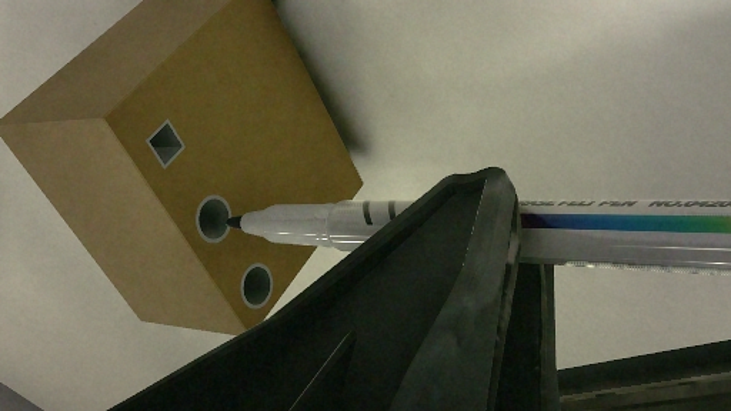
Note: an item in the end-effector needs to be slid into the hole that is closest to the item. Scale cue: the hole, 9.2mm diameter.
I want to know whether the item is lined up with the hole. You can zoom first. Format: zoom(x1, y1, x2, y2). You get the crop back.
zoom(140, 160, 310, 330)
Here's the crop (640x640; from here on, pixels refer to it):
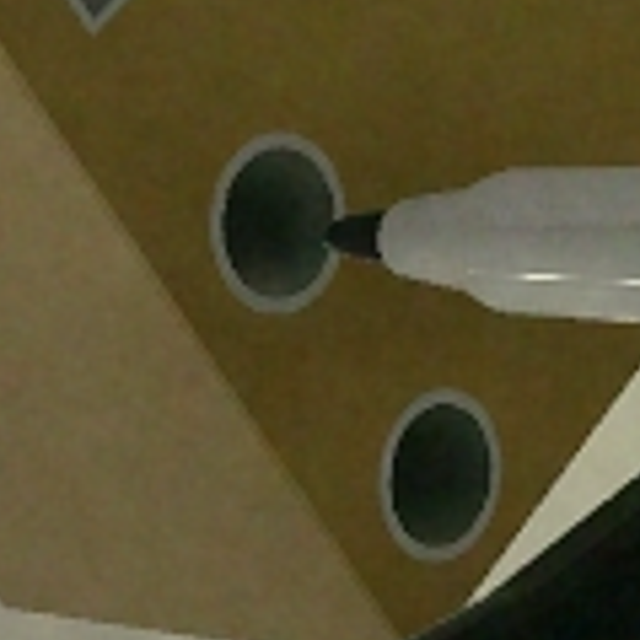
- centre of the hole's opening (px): [279, 223]
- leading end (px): [330, 235]
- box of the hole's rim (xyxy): [222, 147, 335, 298]
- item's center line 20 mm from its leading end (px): [557, 242]
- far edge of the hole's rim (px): [335, 225]
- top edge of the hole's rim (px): [283, 146]
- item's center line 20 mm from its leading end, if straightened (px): [579, 245]
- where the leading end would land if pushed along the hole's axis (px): [282, 233]
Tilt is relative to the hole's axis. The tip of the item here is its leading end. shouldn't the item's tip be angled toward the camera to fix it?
yes
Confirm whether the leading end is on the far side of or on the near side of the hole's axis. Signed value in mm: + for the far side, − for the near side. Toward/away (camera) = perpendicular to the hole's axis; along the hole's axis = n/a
0.2
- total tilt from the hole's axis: 5°
